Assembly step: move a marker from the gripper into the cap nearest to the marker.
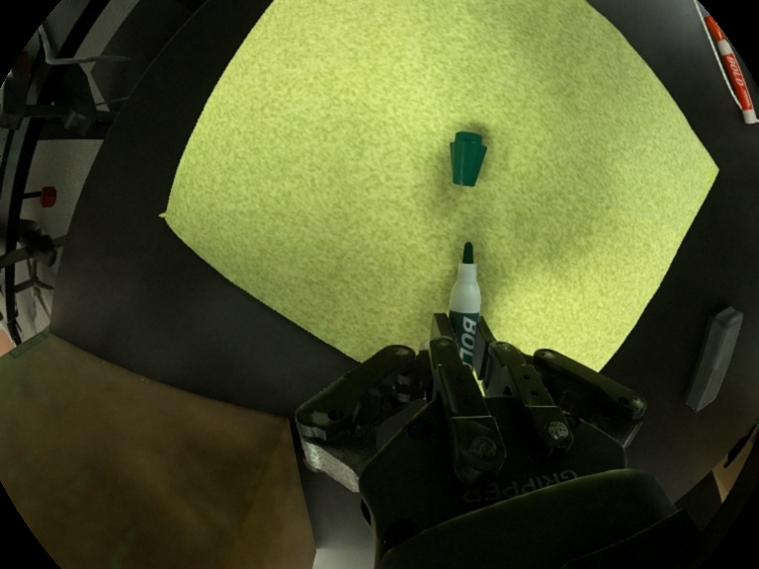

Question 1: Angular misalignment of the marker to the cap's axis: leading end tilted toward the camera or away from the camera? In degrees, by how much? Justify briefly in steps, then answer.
If it were straight, the marker would be seen about 98° from end-on
It's seen about 87° from end-on
Its tail end leans 98 - 87 = 11° toward the camera, so its leading end points away from the camera
So: 11 degrees away
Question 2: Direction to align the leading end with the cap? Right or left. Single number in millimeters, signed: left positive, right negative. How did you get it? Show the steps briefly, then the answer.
Leading end at (468, 241), cap at (463, 185)
Gap along the axis ≈ 29.9 mm
Pushed straight in, it lands at (477, 186)
Its miss has a component of 13.6 px right
Scale that way ≈ 1.86 px/mm
Offset = 13.6 / 1.86 = 7.3 mm
So: 7.3
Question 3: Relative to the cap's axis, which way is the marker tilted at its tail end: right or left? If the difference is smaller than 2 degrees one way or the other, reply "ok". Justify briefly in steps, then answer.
Leading end at (468, 241)
50 mm back along its center line: (462, 331)
If it were straight, that would be at (452, 324)
The difference has a component of 10.7 px right
At about 1.71 px/mm, that's 10.7 / 1.71 = 6.3 mm
Its tail end leans asin(6.3 / 50) = 7° that way, so its leading end points left
So: Right
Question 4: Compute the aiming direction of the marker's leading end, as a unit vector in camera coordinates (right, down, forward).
[0.03, -0.99, -0.11]
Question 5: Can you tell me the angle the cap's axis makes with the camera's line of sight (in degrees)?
88
